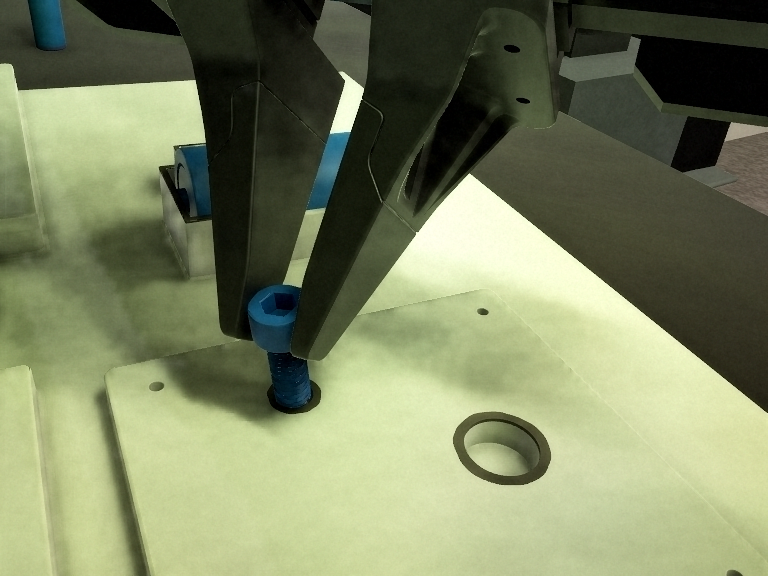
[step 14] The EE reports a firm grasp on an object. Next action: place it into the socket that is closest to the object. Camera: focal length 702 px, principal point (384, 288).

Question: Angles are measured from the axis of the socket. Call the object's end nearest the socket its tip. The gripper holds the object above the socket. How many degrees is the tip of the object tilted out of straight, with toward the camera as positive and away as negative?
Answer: -5.4°
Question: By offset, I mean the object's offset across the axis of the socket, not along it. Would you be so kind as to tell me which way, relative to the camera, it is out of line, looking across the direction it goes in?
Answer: Toward the camera
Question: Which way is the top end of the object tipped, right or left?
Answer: It's tipped left.
